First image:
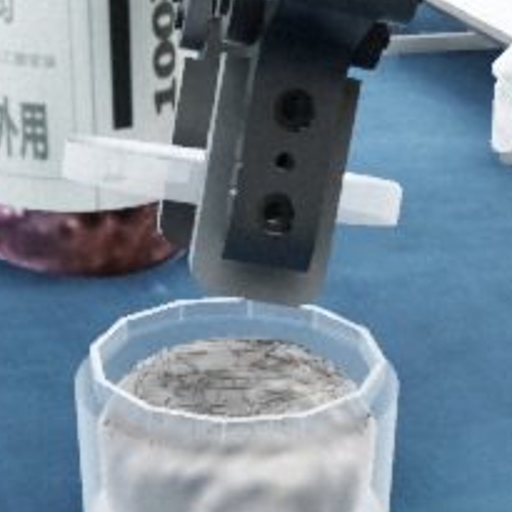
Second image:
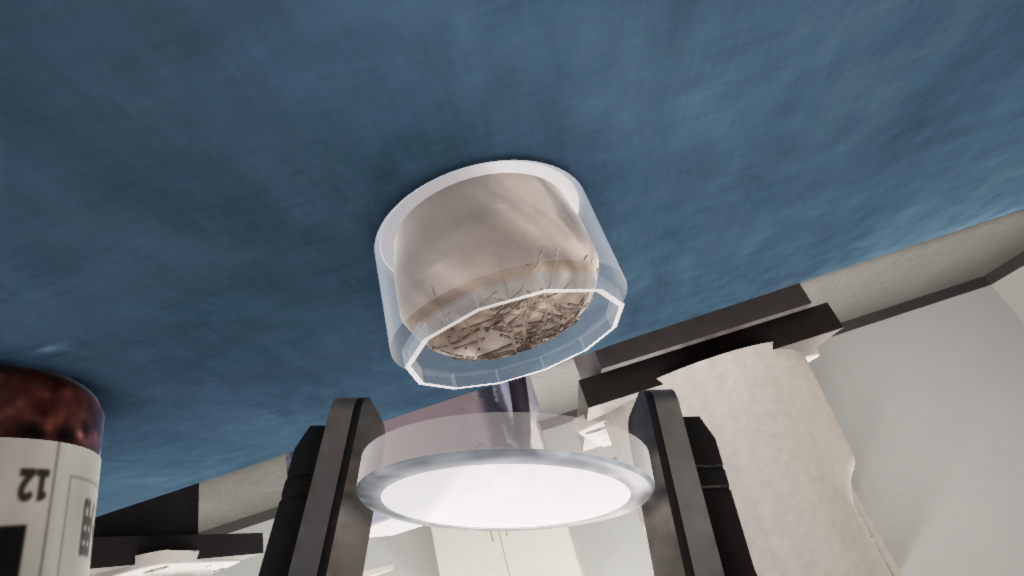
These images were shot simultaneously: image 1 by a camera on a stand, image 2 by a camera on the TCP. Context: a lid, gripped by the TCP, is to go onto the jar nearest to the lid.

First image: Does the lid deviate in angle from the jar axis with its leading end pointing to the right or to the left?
Left

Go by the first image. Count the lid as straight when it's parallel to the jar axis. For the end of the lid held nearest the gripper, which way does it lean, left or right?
right

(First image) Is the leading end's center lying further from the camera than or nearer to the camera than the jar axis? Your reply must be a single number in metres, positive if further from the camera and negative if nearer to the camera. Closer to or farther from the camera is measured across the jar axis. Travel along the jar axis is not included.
0.0104

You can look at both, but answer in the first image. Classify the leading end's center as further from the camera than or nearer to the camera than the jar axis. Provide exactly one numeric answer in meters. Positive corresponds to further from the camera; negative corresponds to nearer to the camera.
0.0104

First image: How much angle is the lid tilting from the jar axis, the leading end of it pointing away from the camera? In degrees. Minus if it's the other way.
-16

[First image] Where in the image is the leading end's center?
[231, 198]

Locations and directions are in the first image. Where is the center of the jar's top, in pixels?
[237, 354]

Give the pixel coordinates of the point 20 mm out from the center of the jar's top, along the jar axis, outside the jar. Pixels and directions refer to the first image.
[238, 253]

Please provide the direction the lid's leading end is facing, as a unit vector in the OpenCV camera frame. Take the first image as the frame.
[-0.15, 0.96, 0.23]

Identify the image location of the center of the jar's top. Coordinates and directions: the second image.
[518, 345]

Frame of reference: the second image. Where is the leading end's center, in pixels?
[505, 467]

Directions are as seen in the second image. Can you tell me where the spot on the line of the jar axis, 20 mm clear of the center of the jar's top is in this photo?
[542, 424]

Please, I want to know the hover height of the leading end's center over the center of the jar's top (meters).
0.0266 m

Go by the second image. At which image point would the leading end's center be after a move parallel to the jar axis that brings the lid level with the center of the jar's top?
[476, 356]

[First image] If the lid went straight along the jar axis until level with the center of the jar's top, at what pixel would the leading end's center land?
[230, 331]

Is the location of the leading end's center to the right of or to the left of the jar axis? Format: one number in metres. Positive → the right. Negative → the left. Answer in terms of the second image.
-0.0105

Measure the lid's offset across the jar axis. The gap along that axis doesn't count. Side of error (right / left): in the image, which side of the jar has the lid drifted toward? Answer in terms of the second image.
Left
